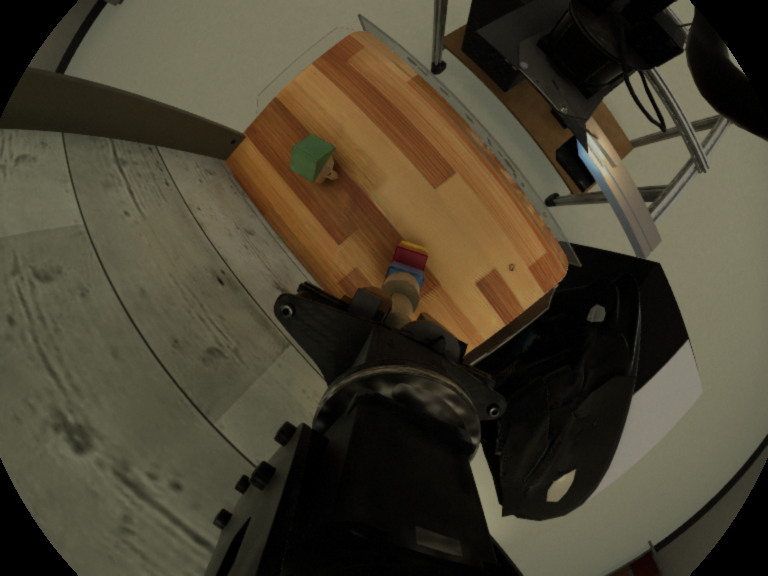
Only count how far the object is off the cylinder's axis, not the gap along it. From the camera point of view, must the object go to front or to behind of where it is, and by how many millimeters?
To front, 7.1 mm
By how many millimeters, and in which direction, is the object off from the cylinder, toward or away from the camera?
7.1 mm away from the camera
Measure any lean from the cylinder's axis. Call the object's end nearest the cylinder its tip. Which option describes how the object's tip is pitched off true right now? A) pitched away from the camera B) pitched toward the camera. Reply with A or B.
A
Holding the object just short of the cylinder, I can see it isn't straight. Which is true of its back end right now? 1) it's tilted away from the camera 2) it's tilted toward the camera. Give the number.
2
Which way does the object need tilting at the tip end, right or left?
Right
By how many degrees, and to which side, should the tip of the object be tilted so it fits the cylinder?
3° to the right
